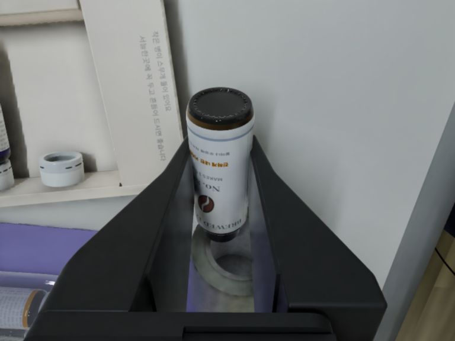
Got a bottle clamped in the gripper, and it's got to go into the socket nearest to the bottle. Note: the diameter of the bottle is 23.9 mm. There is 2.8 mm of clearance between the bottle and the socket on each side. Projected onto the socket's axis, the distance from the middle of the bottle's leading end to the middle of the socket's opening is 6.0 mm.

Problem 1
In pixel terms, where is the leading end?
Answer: (221, 227)
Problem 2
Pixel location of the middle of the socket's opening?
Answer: (240, 246)
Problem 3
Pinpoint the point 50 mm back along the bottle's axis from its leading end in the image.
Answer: (220, 147)
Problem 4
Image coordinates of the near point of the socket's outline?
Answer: (235, 274)
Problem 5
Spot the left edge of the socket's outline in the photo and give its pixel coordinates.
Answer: (211, 240)
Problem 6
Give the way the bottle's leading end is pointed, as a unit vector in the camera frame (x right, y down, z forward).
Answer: [-0.01, 0.73, 0.69]
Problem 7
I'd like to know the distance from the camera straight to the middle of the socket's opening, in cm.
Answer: 16.4 cm
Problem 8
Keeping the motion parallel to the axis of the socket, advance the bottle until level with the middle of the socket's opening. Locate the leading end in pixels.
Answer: (220, 233)
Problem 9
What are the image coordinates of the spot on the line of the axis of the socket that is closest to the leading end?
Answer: (241, 240)
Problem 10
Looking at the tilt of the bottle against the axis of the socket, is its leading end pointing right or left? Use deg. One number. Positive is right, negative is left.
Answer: 5.3
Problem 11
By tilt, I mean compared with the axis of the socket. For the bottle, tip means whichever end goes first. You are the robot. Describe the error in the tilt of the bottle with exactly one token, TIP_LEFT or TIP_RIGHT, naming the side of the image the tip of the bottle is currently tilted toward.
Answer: TIP_RIGHT
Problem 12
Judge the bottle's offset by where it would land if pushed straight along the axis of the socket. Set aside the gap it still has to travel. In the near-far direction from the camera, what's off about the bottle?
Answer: It's too far from the camera.
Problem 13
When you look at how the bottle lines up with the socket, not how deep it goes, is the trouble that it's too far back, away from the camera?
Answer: Yes
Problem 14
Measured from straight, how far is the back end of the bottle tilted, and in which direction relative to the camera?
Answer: 5.3°, away from the camera
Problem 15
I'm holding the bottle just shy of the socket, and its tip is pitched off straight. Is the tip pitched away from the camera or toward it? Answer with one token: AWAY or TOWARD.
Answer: TOWARD
